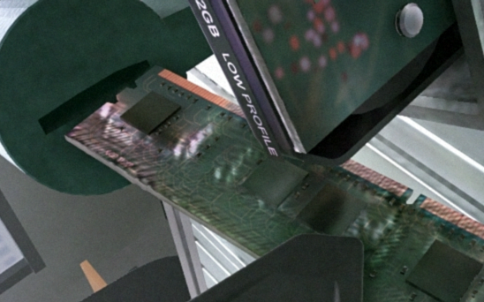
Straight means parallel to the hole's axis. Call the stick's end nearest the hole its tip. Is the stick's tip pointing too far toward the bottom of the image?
No

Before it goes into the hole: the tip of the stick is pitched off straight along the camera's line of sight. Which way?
Toward the lens

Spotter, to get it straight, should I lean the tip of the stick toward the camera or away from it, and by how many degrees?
Away from the camera, 26.7°
